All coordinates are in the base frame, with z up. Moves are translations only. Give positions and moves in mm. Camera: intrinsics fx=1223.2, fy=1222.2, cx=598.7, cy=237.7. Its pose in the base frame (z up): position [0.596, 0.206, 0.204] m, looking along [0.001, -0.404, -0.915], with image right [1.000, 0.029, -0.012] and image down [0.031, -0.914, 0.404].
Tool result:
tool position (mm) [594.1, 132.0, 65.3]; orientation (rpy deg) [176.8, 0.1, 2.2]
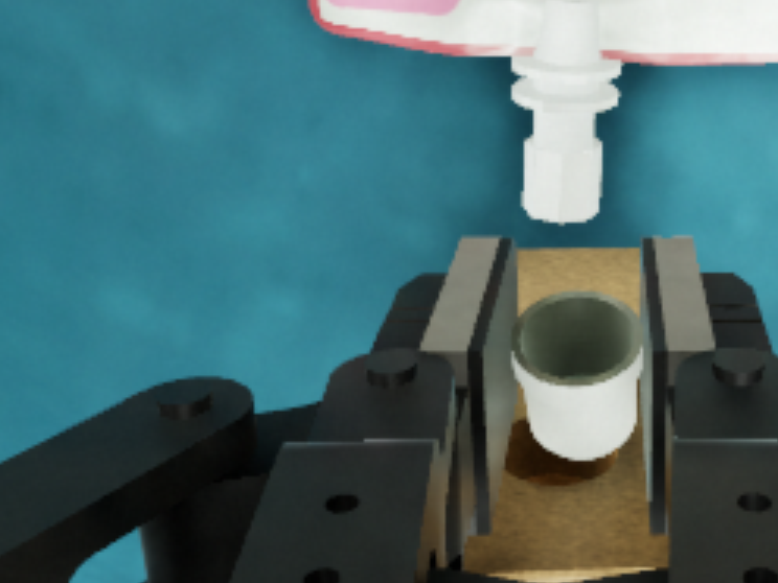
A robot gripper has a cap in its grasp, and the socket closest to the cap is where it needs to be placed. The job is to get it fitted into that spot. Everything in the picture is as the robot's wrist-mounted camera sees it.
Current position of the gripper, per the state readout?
[594.1, 132.0, 65.3]

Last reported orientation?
[176.8, 0.1, 2.2]

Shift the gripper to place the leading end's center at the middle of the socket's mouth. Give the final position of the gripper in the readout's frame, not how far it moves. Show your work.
Now at [594.1, 132.0, 65.3]
Move by [-3.5, -1.9, 2.9]
x: 594.1 - 3.5 = 590.6
y: 132.0 - 1.9 = 130.1
z: 65.3 + 2.9 = 68.2
Final answer: [590.6, 130.1, 68.2]
